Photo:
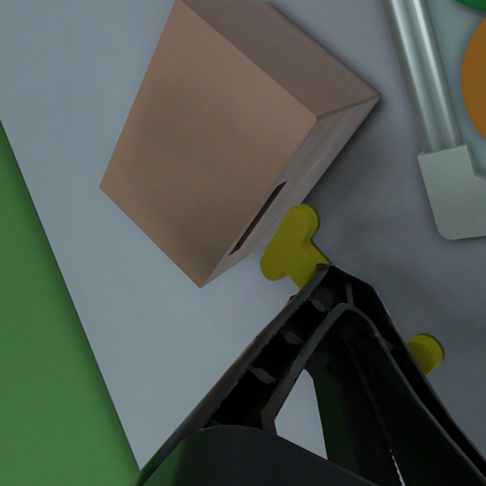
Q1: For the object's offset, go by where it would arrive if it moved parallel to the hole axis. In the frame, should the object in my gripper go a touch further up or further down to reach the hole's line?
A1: down

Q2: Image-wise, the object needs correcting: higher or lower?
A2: Lower

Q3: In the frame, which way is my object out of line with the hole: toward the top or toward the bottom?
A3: top

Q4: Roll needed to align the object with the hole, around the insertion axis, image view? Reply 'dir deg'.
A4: cw 7

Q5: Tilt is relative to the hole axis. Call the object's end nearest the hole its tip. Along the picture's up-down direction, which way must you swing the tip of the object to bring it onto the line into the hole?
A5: Downward

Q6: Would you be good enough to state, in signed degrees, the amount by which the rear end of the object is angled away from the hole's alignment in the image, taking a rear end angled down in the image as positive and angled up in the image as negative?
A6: +5°

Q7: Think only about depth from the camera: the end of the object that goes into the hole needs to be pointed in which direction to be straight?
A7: Toward the camera

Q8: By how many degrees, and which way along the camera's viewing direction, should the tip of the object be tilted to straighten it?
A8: 10° toward the camera
